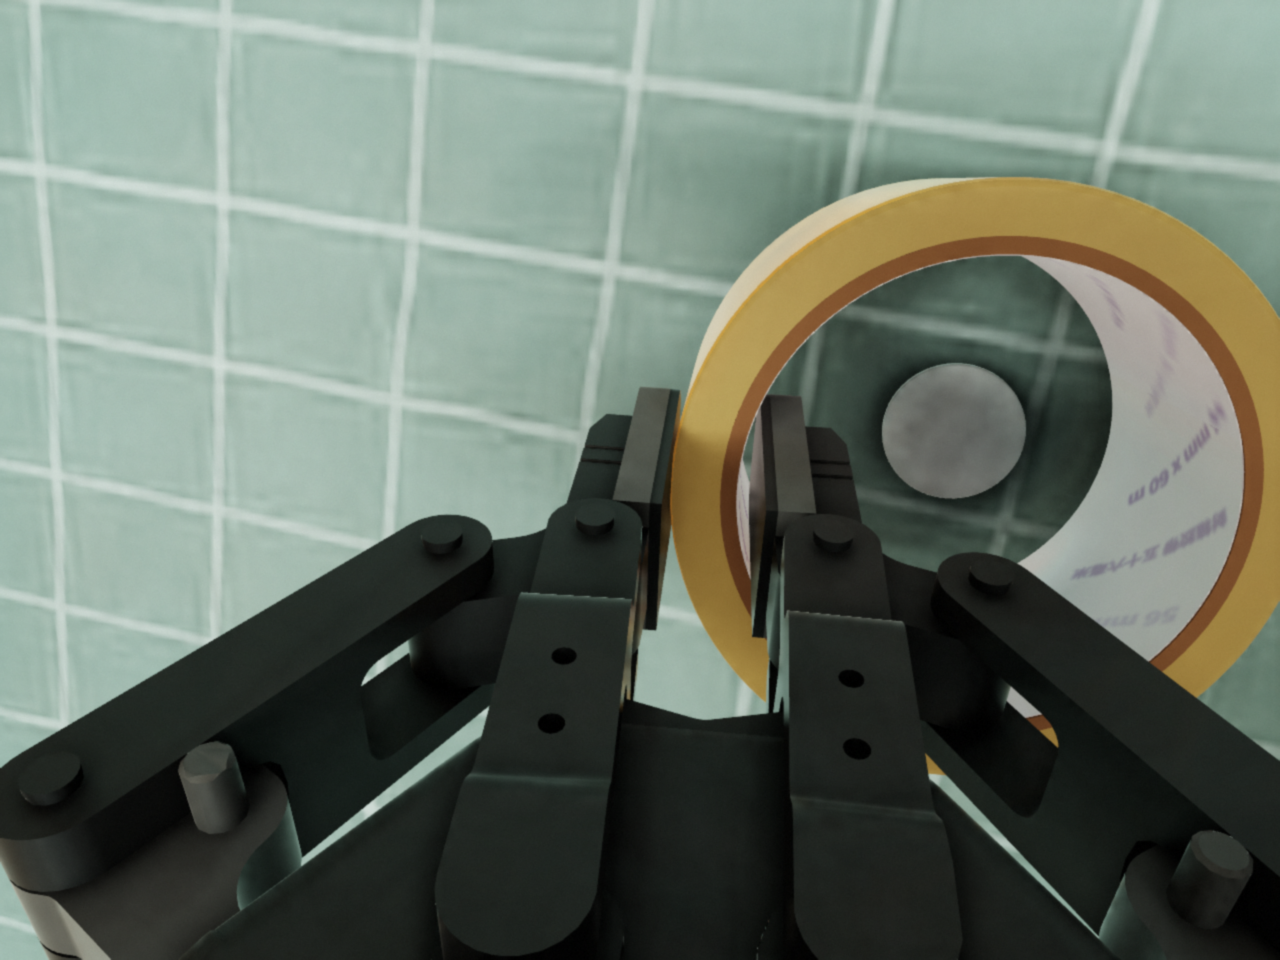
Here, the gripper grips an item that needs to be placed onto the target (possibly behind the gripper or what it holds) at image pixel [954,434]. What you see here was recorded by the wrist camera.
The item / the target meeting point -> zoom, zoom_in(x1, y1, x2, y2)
zoom_in(500, 150, 1260, 910)
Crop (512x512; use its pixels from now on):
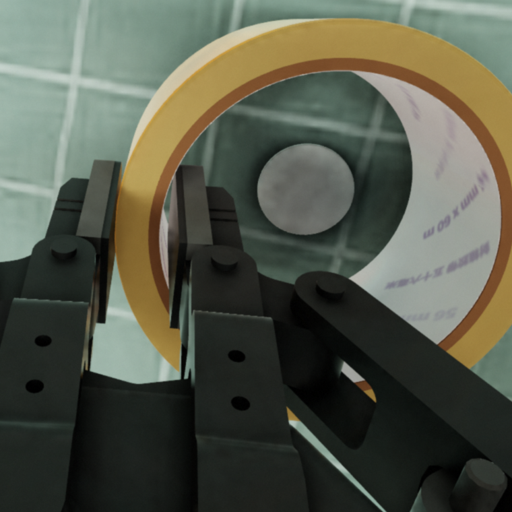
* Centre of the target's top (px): x=306, y=191
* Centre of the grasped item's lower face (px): x=283, y=183
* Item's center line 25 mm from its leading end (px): x=300, y=205

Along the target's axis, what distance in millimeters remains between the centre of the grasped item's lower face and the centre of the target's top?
Unclear from nearly end-on: probably 0 to 15 mm. A side view would help.
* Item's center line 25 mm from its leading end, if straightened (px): x=290, y=204
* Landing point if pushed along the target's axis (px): x=282, y=180
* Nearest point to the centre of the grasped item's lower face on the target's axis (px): x=307, y=195

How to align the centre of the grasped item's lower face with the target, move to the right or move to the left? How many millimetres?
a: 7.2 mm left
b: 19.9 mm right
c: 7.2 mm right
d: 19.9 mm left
c

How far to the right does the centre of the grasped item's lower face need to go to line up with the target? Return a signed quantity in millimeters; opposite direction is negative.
+7.2

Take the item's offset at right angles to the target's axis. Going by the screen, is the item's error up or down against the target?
The error is up on the screen.

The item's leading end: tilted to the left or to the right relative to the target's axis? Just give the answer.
Left
